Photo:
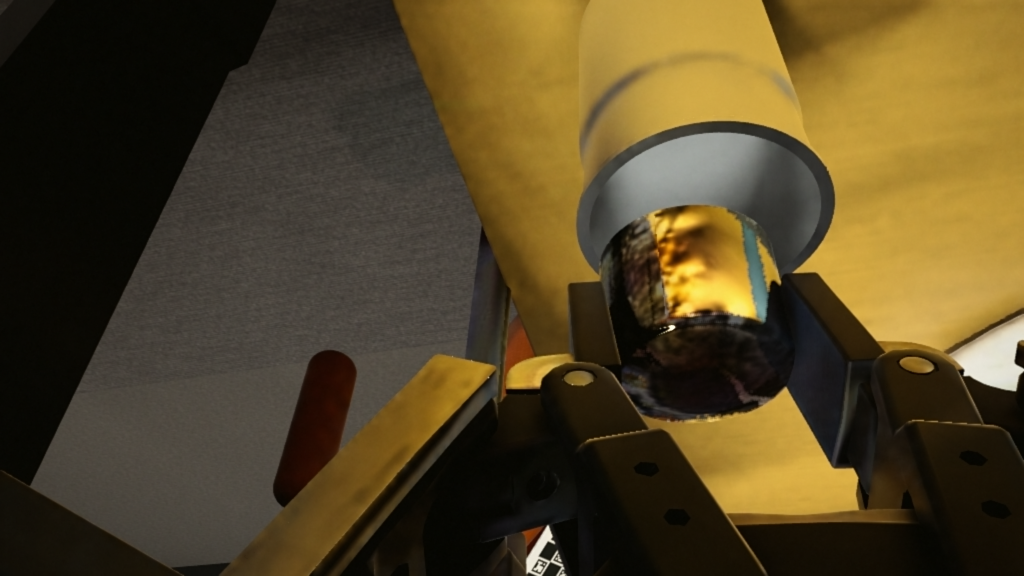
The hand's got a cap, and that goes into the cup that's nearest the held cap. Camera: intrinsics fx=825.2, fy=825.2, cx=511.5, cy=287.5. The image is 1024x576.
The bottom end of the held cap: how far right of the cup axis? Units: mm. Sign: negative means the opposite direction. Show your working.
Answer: Leading end at (684, 263), cup at (702, 220)
Gap along the axis ≈ 12.4 mm
Pushed straight in, it lands at (678, 224)
Its miss has a component of 23.7 px left
Scale that way ≈ 4.46 px/mm
Offset = 23.7 / 4.46 = 5.3 mm
=> -5.3
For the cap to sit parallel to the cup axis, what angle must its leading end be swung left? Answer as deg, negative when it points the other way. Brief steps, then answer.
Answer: Leading end at (684, 263)
30 mm back along its center line: (699, 376)
If it were straight, that would be at (700, 373)
The difference has a component of 1.6 px left
At about 5.2 px/mm, that's 1.6 / 5.2 = 0.3 mm
Its tail end leans asin(0.3 / 30) = 1° that way, so its leading end points right
=> 1
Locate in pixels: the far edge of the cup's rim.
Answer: (712, 293)
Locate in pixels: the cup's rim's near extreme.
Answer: (689, 132)
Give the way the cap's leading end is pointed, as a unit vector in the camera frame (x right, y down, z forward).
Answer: [0.04, -0.76, 0.65]
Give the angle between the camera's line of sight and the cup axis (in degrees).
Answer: 44
